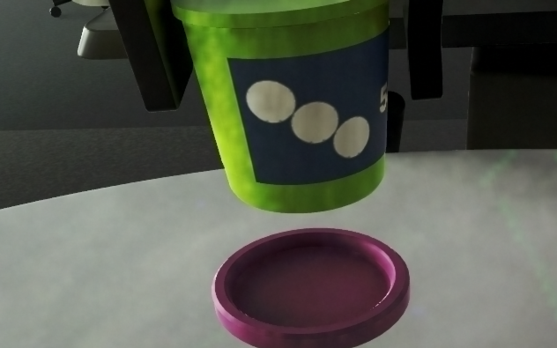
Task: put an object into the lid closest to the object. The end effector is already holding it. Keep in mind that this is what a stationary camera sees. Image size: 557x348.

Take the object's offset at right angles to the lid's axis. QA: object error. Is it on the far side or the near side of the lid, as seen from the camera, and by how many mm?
Far side, 3.8 mm
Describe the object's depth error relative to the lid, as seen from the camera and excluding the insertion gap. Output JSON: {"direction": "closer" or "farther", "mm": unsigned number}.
{"direction": "farther", "mm": 3.8}
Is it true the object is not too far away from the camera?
No
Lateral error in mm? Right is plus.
1.6 mm
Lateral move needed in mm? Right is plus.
-1.6 mm
